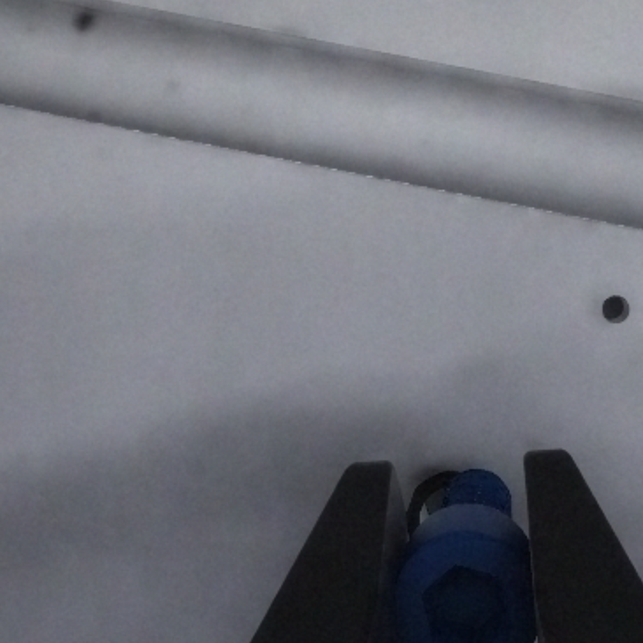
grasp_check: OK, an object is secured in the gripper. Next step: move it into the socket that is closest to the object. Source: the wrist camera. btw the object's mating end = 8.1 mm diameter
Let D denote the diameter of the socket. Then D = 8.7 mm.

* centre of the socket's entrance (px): (454, 522)
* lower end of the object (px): (477, 502)
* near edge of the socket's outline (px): (458, 486)
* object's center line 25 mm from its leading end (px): (467, 593)
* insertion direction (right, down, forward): [0.03, 0.05, 1.00]
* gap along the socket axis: 3 mm
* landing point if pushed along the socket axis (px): (477, 495)
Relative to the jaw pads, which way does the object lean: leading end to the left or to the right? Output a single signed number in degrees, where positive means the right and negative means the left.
0.0
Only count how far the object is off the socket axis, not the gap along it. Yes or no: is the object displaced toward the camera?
Yes
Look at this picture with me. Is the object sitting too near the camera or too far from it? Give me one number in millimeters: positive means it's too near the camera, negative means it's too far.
+3 mm
